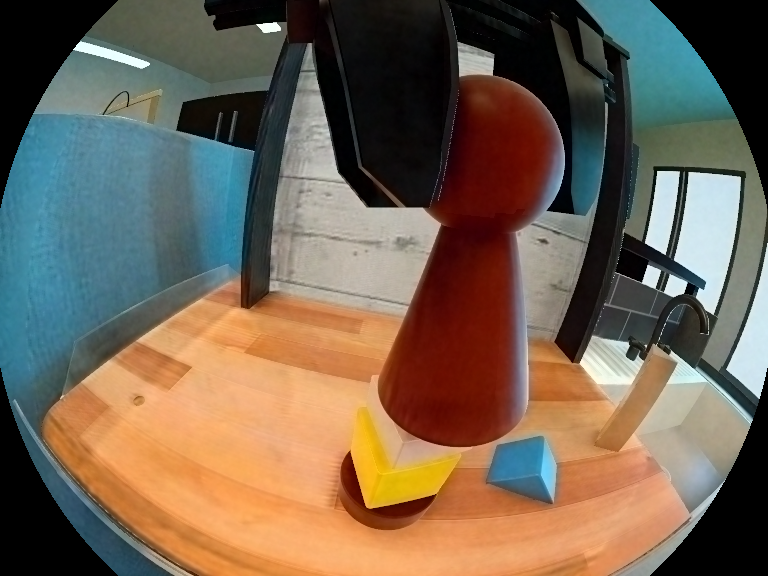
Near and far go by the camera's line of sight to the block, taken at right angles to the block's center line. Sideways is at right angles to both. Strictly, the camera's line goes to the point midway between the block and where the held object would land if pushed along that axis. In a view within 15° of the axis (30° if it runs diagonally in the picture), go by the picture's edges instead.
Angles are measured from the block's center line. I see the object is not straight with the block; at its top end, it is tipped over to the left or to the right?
It is tipped to the left.
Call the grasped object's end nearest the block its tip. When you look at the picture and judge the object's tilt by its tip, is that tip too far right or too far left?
The tip is too far right.
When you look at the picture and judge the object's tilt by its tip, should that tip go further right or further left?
The tip should go further left.
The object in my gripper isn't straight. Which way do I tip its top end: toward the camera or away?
Away from the camera.
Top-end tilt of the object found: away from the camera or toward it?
The top end is tilted 5° toward the camera.
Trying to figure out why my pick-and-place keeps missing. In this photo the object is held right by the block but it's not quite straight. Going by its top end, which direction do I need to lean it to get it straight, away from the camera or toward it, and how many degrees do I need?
Away from the camera, 5°
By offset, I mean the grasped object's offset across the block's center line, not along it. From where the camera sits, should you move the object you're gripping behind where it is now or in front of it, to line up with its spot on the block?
Behind
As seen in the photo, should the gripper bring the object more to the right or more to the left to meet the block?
It should bring it more to the left.
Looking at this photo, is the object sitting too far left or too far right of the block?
It's sitting too far right.
